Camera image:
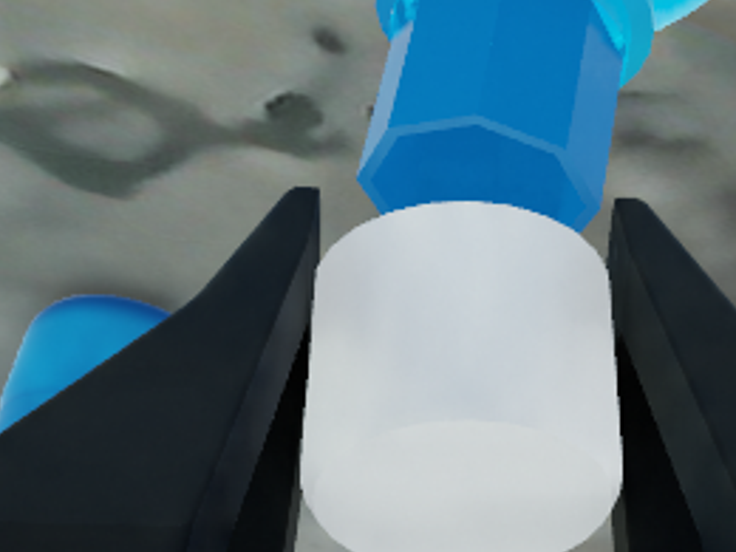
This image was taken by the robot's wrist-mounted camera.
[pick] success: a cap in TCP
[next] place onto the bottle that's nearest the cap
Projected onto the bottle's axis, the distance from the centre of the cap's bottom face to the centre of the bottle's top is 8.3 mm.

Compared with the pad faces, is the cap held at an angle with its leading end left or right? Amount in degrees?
Left, 1°
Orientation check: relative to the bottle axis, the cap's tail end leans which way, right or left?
Right
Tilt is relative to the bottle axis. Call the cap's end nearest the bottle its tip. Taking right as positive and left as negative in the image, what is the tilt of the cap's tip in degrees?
-10°
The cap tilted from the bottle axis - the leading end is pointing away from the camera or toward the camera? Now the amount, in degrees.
Away, 3°
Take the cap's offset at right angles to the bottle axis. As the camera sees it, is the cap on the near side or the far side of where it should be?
the far side
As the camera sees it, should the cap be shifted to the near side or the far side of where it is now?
the near side
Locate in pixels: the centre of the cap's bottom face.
(461, 295)
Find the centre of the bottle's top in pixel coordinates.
(477, 193)
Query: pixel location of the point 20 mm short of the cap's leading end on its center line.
(462, 464)
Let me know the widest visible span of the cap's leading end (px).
298 px
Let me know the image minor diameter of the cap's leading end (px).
177 px
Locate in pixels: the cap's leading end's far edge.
(445, 378)
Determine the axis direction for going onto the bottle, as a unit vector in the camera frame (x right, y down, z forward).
[0.14, -0.75, 0.65]
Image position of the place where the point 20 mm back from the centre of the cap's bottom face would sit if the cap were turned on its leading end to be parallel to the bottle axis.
(426, 466)
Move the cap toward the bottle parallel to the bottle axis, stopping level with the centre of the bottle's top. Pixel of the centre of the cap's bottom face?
(474, 230)
